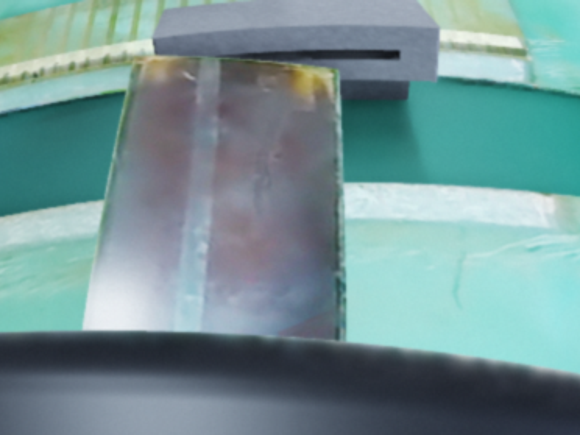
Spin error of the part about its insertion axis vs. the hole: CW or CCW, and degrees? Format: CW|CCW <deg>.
CW 10

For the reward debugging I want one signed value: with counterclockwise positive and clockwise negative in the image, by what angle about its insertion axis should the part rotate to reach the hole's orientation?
10°

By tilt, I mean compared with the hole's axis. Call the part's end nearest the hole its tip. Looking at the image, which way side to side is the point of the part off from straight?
Right

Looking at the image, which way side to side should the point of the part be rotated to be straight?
Left

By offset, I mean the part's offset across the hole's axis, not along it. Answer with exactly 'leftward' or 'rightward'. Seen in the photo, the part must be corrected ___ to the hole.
rightward

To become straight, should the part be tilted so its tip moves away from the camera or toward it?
It should be tilted so its tip moves away from the camera.

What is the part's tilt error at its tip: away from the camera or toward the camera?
The tip is off by 20° toward the camera.

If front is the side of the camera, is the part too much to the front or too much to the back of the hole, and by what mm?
Too much to the back, 0.9 mm.
